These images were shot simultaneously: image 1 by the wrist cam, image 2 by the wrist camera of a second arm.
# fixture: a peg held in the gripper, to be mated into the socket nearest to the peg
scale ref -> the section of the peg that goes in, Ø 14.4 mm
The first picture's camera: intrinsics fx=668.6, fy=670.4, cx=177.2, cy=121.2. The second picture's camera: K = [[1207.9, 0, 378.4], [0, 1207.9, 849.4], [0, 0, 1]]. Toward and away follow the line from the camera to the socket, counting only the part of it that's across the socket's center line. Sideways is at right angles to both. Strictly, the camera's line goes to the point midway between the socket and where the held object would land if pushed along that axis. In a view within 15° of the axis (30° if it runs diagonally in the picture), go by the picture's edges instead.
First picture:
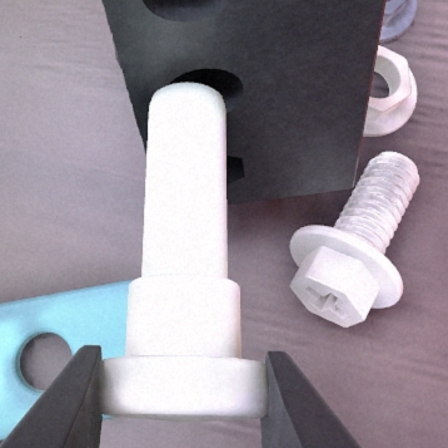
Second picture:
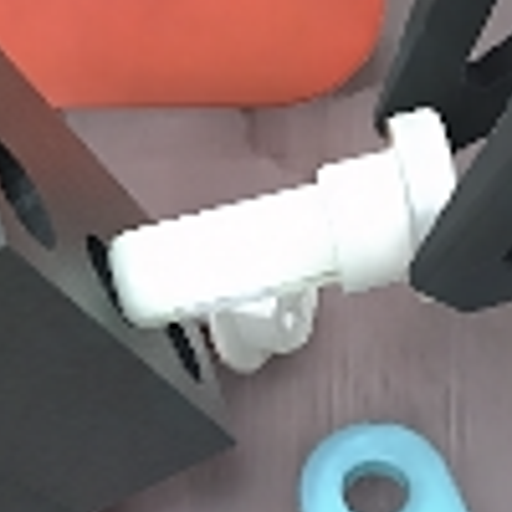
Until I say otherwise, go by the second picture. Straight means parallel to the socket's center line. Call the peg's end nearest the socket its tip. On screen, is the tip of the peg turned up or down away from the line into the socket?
up
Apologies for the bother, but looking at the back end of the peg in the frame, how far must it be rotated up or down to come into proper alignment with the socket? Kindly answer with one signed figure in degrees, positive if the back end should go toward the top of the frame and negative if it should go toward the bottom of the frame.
+12.4°
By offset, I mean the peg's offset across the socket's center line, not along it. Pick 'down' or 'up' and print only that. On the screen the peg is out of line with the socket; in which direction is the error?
down
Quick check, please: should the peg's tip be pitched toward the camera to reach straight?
No
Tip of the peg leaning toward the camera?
Yes
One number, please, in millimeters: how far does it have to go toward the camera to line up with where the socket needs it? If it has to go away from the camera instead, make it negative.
-4 mm
